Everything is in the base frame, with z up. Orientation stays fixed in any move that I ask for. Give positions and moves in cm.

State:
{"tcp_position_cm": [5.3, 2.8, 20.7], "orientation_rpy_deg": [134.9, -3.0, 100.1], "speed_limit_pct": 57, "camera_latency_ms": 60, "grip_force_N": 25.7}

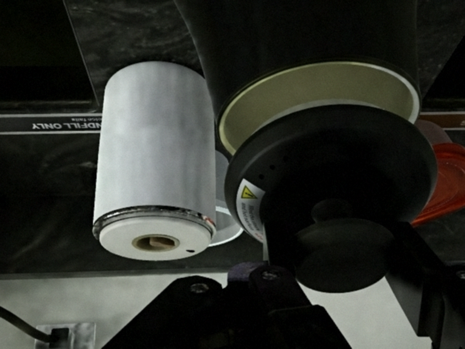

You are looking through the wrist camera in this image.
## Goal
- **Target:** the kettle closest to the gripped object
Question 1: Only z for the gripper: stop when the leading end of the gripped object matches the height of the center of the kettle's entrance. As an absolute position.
[5.3, 2.8, 19.1]
